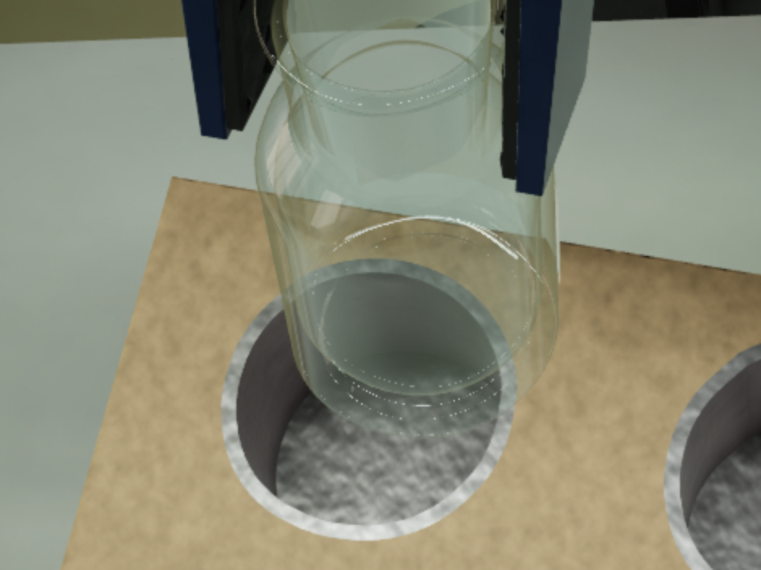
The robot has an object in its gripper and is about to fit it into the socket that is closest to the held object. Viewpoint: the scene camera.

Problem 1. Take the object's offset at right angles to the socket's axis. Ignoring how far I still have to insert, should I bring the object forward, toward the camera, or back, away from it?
I should bring it forward.
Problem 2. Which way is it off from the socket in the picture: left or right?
Right
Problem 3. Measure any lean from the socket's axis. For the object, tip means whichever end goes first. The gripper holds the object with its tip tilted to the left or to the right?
The tip is tilted to the left.
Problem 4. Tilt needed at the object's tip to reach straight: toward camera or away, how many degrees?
Away, 6°
